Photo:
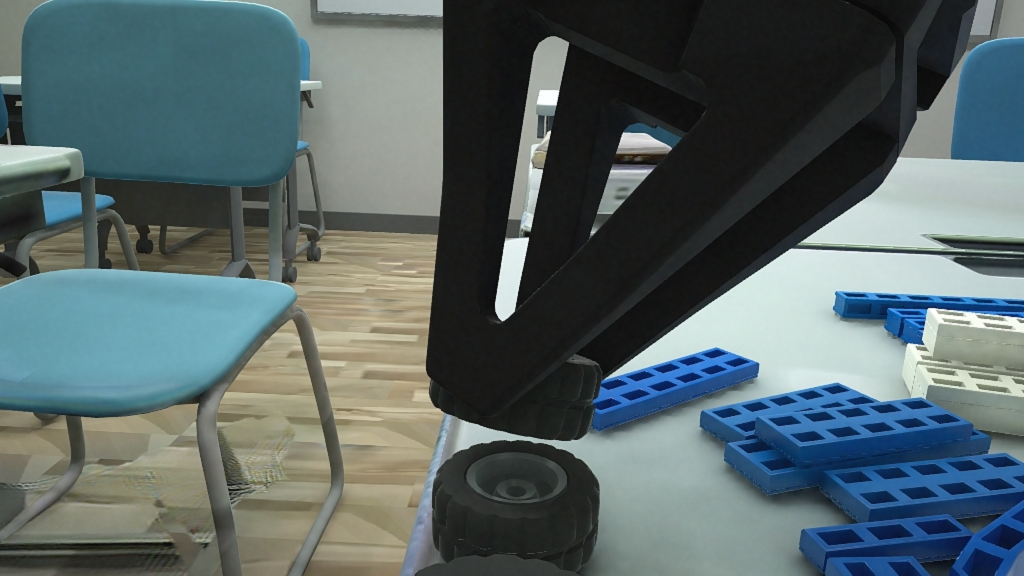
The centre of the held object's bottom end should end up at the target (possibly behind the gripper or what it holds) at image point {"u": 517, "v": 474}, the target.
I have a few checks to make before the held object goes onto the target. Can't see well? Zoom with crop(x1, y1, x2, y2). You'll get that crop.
crop(290, 226, 640, 576)
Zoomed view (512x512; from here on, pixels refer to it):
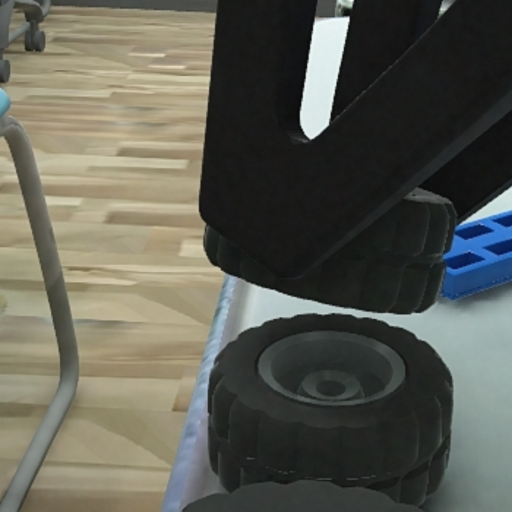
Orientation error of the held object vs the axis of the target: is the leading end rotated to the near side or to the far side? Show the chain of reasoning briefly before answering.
If it were straight, the held object would be seen about 65° from end-on
It's seen about 80° from end-on
Its tail end leans 80 - 65 = 15° to the far side, so its leading end points to the near side
=> near side
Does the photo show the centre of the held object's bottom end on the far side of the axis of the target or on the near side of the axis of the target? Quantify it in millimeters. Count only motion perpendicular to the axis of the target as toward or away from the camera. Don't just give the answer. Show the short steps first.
Leading end at (317, 283), target at (332, 363)
Gap along the axis ≈ 8.5 mm
Pushed straight on, it lands at (315, 344)
Its miss has a component of 17.9 px to the far side
Scale that way ≈ 3.94 px/mm
Offset = 17.9 / 3.94 = 4.5 mm
=> far side, 4.5 mm
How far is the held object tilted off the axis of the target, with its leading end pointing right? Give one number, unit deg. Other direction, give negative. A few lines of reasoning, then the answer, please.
Leading end at (317, 283)
10 mm back along its center line: (335, 205)
If it were straight, that would be at (320, 208)
The difference has a component of 14.7 px right
At about 8.07 px/mm, that's 14.7 / 8.07 = 1.8 mm
Its tail end leans asin(1.8 / 10) = 10° that way, so its leading end points left
=> -10
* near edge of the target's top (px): (330, 428)
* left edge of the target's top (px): (213, 358)
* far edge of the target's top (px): (333, 309)
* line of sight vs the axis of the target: 61°
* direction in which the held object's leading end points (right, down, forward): [-0.22, 0.98, 0.01]
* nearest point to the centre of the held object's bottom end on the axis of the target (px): (334, 300)
